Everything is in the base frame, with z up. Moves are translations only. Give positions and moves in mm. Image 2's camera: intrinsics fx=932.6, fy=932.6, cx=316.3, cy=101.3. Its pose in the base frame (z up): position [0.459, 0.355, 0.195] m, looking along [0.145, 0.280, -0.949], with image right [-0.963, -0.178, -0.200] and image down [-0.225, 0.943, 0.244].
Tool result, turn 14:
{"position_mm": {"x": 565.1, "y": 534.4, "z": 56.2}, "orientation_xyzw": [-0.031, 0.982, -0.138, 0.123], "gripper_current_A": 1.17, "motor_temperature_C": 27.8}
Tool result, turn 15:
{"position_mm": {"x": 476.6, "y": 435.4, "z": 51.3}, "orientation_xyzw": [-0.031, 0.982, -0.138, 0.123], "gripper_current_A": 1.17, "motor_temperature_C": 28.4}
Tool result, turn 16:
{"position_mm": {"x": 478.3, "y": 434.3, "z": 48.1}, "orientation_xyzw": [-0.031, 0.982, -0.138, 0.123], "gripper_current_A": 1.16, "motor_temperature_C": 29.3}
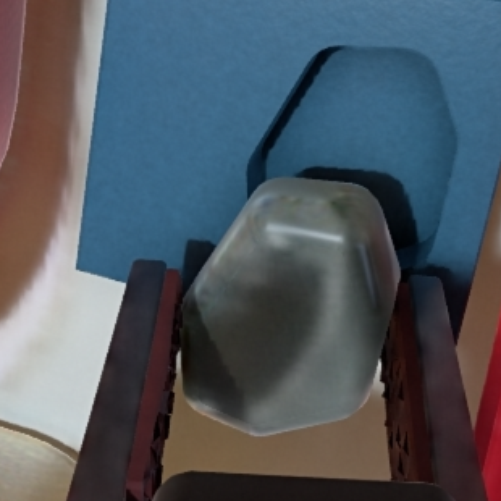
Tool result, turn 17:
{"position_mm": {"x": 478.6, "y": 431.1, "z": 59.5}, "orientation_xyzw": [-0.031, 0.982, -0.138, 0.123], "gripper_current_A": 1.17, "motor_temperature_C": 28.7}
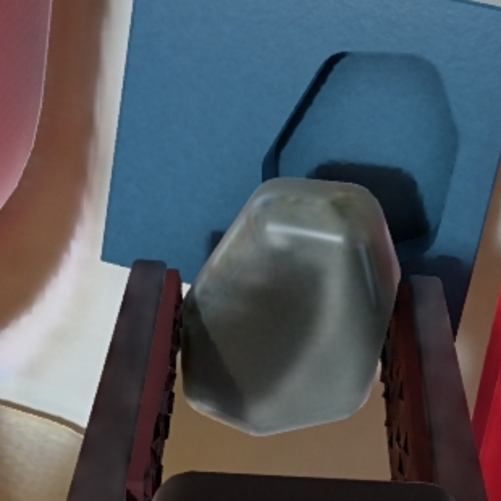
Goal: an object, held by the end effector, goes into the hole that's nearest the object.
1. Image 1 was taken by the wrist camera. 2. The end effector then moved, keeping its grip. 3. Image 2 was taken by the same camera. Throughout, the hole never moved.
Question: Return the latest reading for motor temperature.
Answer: 28.7 C
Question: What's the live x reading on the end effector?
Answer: 478.6
